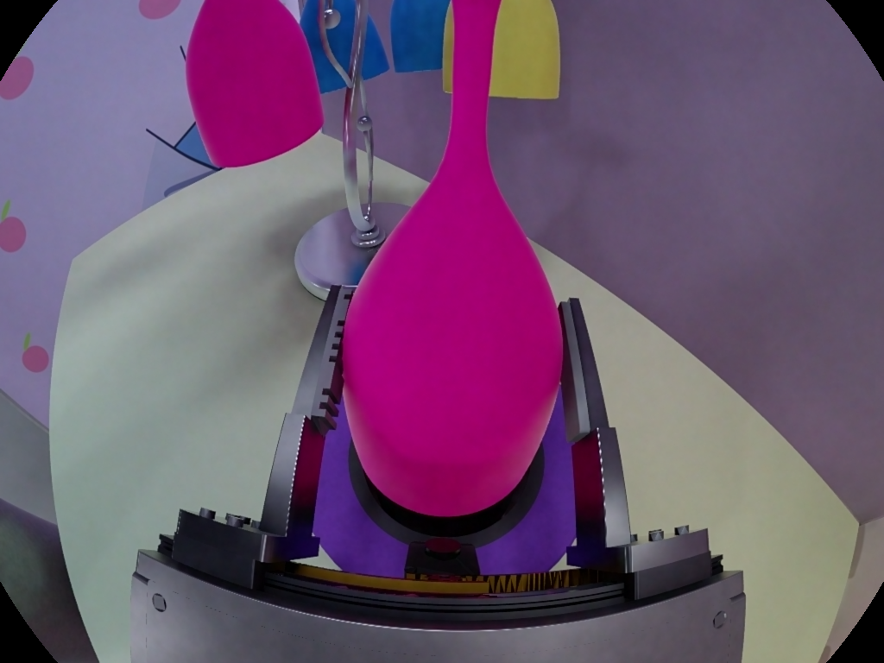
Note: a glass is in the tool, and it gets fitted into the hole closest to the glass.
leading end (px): (445, 431)
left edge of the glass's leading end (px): (358, 422)
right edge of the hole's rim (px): (530, 457)
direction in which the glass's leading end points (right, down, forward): [-0.03, 0.72, 0.69]
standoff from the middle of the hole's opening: 16.4 mm
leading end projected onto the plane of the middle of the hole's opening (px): (444, 444)
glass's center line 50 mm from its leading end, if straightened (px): (449, 373)

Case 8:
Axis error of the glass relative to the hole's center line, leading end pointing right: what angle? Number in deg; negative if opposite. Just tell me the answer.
0

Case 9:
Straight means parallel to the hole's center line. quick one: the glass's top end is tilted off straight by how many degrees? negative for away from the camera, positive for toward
-7°

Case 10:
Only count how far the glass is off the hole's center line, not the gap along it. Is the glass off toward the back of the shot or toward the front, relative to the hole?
Toward the back

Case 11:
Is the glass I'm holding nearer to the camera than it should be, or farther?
It's farther than it should be.
